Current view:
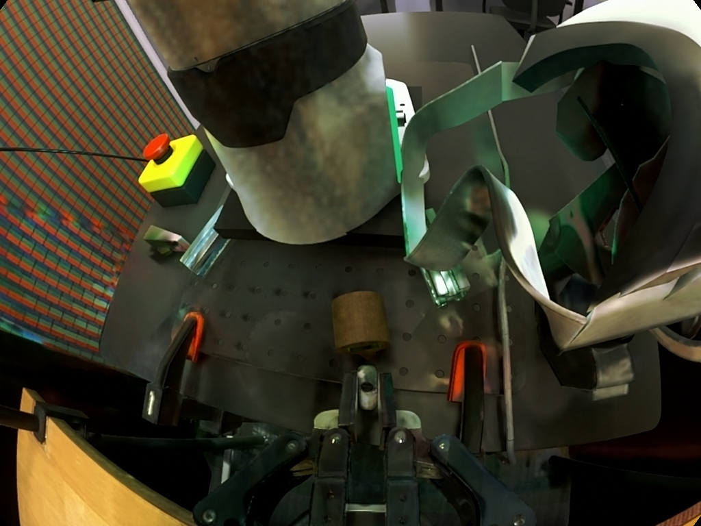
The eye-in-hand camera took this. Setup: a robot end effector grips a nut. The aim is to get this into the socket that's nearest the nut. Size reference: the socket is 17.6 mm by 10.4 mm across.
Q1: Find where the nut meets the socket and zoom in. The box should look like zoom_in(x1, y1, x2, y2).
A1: zoom_in(310, 340, 410, 440)
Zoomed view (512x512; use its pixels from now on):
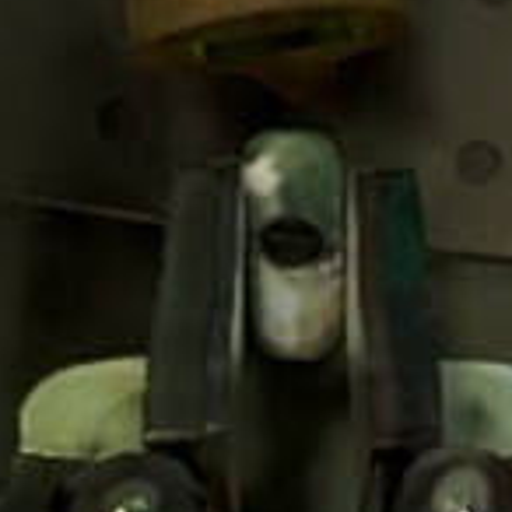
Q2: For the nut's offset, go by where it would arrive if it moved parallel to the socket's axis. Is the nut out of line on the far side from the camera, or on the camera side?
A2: On the far side from the camera, 4 mm.
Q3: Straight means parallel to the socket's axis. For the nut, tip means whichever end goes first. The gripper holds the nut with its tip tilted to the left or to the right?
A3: The tip is tilted to the right.
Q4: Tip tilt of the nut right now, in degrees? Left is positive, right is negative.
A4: -5.6°
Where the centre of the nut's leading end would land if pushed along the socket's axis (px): (279, 49)
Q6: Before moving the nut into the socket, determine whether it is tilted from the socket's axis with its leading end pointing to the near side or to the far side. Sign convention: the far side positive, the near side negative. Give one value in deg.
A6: -2.0
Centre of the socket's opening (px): (274, 43)
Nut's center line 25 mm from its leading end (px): (294, 350)
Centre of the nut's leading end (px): (289, 131)
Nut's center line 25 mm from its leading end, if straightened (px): (317, 348)
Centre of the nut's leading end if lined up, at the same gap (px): (284, 126)
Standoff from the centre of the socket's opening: 10 mm
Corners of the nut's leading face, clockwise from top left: (243, 129), (336, 127), (334, 132), (244, 135)
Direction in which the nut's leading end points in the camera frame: [-0.01, -0.89, 0.45]
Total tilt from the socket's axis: 6.0 degrees
